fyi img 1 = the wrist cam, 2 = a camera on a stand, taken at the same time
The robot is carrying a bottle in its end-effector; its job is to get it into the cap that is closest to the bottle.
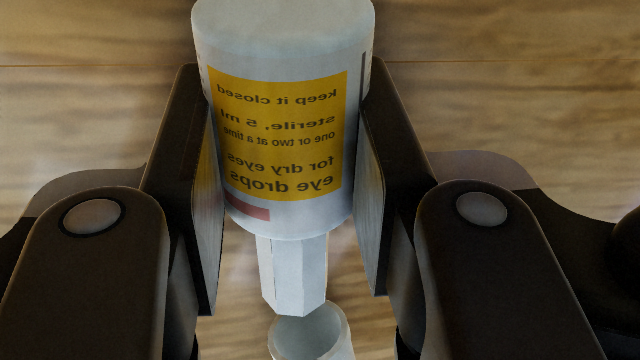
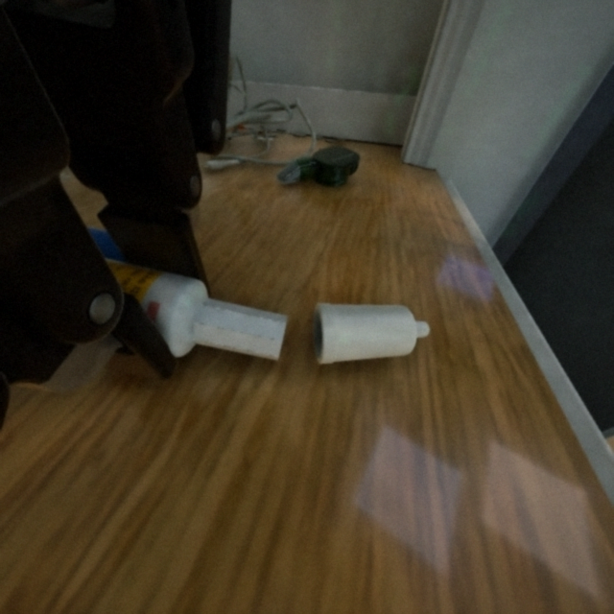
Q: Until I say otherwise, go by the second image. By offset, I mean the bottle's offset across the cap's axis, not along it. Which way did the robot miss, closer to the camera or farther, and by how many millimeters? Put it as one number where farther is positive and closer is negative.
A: +2.7 mm

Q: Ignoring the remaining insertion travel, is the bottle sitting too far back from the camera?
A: Yes.

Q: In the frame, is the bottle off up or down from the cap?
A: down

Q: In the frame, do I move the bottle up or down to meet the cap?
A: up

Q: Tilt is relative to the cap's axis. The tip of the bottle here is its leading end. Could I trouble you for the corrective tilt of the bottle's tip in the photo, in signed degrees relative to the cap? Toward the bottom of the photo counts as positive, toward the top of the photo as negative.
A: -14°

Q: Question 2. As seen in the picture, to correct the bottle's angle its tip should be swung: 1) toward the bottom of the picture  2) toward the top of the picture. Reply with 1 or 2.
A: 2
